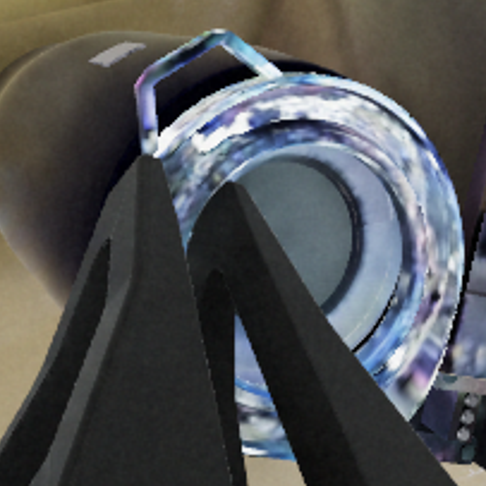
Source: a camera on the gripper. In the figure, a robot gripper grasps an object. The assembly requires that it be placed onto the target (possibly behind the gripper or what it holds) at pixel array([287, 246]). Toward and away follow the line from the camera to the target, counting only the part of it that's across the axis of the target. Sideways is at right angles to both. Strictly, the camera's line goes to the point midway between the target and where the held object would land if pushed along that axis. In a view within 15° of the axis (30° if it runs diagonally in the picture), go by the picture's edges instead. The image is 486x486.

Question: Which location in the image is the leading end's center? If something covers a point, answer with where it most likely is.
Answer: (279, 254)

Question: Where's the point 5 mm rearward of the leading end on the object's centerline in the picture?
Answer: (292, 262)

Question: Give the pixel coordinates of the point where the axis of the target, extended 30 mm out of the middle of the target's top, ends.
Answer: (371, 290)

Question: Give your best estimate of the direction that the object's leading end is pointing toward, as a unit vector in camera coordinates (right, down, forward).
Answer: [-0.30, -0.10, 0.95]

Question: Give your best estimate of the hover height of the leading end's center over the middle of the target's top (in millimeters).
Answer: 8.1 mm

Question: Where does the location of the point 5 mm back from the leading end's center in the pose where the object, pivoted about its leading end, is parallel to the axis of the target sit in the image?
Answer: (292, 261)

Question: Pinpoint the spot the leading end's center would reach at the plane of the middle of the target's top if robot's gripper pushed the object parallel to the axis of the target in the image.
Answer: (260, 244)

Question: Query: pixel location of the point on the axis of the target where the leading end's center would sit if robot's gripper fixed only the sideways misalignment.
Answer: (307, 257)

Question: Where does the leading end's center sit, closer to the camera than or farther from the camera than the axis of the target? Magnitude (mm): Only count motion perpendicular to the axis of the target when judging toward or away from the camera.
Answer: closer, 5.5 mm

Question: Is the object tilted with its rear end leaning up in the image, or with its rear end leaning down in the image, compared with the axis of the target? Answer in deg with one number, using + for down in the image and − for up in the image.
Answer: 1
